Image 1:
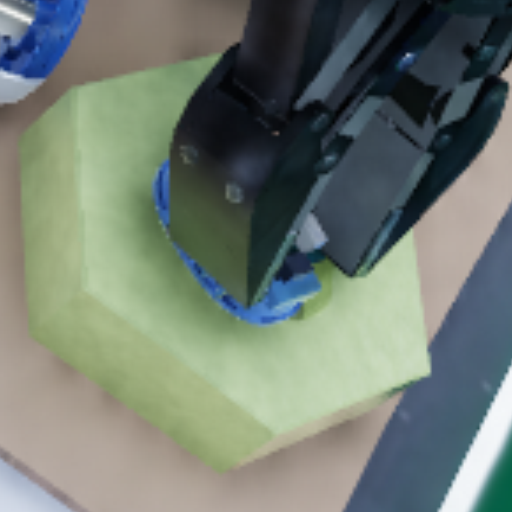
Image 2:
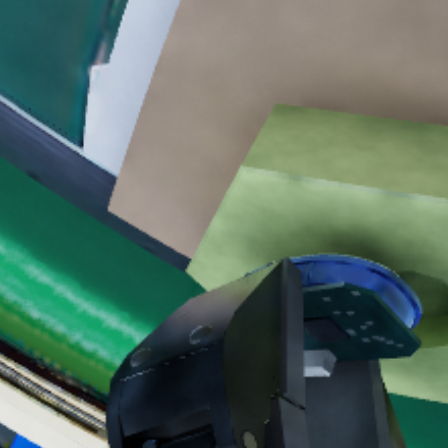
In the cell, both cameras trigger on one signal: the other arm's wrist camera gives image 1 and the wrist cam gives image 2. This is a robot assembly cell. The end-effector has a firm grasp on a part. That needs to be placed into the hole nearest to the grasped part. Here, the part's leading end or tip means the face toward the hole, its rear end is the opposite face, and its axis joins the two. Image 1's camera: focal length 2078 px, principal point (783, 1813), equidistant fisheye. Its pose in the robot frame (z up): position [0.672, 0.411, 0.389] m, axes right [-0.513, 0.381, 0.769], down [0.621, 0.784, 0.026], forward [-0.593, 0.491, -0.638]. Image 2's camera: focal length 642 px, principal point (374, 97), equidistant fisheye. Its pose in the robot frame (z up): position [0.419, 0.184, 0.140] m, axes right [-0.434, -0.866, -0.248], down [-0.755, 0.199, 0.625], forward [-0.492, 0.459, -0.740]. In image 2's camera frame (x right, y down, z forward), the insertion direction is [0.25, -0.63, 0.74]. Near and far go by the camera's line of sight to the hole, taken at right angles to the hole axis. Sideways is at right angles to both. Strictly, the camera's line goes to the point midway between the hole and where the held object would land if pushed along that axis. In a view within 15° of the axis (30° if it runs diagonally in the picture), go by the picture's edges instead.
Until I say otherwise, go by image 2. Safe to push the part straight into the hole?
No. Shift the part 14.1 mm right and 11.6 mm away from the camera. Then push it straight in.
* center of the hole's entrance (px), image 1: (258, 229)
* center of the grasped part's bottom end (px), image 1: (223, 244)
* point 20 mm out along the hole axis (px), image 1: (314, 188)
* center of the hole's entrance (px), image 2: (379, 316)
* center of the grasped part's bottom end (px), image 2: (327, 293)
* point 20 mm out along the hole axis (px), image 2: (359, 383)
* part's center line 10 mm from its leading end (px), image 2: (315, 327)
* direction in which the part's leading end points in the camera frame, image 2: [0.25, -0.61, 0.75]
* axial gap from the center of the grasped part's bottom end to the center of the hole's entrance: 4.8 mm
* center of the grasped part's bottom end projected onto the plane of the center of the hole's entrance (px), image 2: (333, 277)
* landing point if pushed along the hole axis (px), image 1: (210, 254)
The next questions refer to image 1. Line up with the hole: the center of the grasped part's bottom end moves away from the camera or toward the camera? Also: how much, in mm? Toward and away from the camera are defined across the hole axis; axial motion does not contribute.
18.1 mm away
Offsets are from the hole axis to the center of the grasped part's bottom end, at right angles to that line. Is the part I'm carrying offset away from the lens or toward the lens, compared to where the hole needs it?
It's offset toward the lens.
